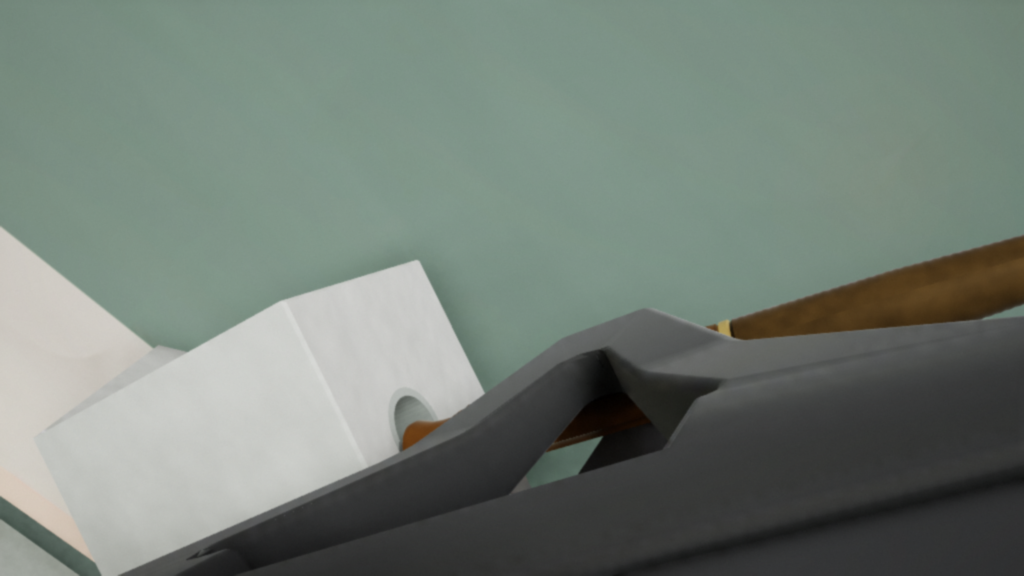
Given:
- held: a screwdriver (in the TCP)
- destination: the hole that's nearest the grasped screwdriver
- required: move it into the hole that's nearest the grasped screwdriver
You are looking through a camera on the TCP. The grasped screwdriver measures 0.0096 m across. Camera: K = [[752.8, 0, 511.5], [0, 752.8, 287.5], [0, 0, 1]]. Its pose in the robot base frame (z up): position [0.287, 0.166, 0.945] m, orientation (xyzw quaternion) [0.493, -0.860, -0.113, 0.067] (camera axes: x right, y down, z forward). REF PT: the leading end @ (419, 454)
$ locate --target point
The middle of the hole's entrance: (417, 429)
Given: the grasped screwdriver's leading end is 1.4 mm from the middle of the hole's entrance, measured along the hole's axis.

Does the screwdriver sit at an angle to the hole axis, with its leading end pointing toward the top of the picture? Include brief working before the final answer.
Leading end at (419, 454)
50 mm back along its center line: (753, 351)
If it were straight, that would be at (740, 320)
The difference has a component of 33.9 px toward the bottom of the picture
At about 8.24 px/mm, that's 33.9 / 8.24 = 4.1 mm
Its rear end leans asin(4.1 / 50) = 5° that way, so its leading end points toward the top of the picture
=> Yes

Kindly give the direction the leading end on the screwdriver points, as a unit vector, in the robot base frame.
[0.08, 0.96, -0.27]

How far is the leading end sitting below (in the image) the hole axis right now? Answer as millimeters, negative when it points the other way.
+3.5

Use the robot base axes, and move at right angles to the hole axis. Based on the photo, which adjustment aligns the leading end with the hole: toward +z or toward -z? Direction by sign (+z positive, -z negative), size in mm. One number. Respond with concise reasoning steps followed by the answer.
Move toward the bottom of the picture ≈ -3.5 mm, along [-0.92, 0.09, 0.37]
Move away from the viewer ≈ 4.3 mm, along [-0.38, -0.22, -0.90]
z: -3.5 × 0.37 + 4.3 × -0.9 = -5.2 mm
=> -5.2

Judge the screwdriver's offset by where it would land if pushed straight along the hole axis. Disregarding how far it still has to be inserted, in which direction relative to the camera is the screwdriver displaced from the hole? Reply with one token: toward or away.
toward

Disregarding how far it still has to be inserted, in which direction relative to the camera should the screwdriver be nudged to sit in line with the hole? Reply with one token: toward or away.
away

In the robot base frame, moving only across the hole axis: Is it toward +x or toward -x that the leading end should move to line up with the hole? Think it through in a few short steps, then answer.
Move toward the bottom of the picture ≈ -3.5 mm, along [-0.92, 0.09, 0.37]
Move away from the viewer ≈ 4.3 mm, along [-0.38, -0.22, -0.90]
x: -3.5 × -0.92 + 4.3 × -0.38 = 1.6 mm
=> +x

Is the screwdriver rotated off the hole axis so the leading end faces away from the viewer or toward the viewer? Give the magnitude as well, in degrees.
0°

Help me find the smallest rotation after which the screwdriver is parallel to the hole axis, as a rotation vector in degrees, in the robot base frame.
[2, 1, 4]
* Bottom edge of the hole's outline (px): (431, 464)
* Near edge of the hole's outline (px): (398, 437)
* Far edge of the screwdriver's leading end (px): (434, 447)
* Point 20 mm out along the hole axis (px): (527, 382)
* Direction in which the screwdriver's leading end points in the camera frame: [-0.87, 0.33, 0.37]
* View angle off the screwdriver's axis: 58°
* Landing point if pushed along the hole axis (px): (411, 457)
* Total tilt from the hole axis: 5°
